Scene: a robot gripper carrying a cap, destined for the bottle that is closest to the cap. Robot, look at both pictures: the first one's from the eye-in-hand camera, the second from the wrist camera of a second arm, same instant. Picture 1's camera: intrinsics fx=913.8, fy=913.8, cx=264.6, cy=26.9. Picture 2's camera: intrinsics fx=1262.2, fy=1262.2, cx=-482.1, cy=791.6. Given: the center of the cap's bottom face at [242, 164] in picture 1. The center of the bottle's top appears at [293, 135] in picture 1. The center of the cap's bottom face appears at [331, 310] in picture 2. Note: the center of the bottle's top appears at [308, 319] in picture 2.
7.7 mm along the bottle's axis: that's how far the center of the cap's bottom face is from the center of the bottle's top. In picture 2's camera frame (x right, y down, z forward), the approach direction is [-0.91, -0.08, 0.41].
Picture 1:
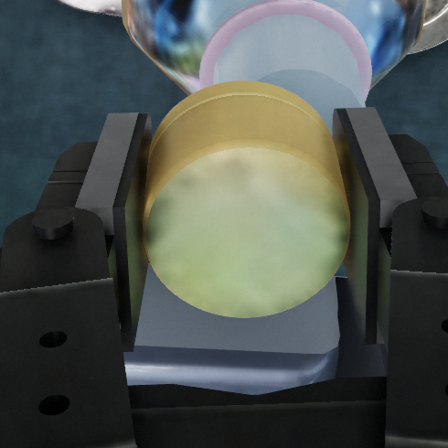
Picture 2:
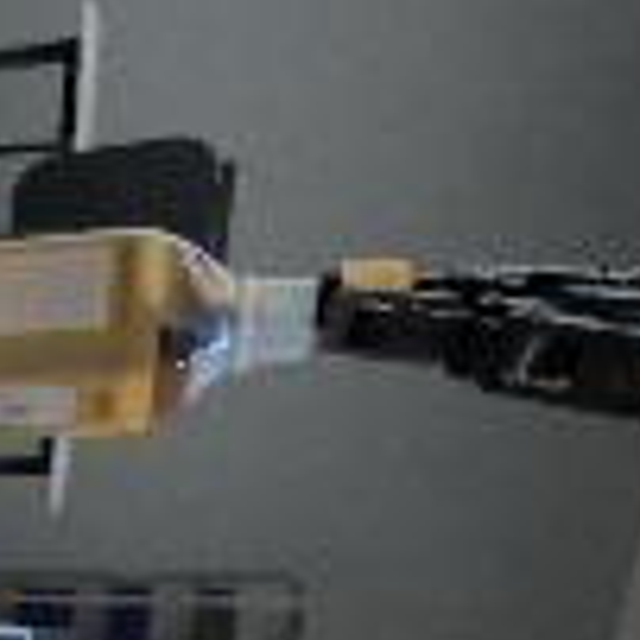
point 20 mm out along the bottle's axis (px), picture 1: [301, 205]
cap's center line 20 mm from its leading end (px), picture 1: [246, 232]
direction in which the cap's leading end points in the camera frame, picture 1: [-0.05, -0.38, 0.93]
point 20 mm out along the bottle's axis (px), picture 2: [374, 314]
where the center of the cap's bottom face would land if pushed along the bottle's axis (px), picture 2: [306, 312]
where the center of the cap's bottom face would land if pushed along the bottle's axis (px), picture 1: [241, 139]

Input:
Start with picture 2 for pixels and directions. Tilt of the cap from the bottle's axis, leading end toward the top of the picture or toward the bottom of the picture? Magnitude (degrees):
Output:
up, 5°

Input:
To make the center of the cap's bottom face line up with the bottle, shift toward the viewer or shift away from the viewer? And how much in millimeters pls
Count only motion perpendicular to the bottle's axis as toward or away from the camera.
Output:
toward, 9.0 mm

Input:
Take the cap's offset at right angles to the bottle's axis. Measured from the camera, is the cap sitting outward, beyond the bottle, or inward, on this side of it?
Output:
Outward

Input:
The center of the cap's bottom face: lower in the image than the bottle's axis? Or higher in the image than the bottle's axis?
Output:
higher

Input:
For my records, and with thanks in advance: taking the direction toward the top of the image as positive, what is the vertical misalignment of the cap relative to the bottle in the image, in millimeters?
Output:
+2.4 mm
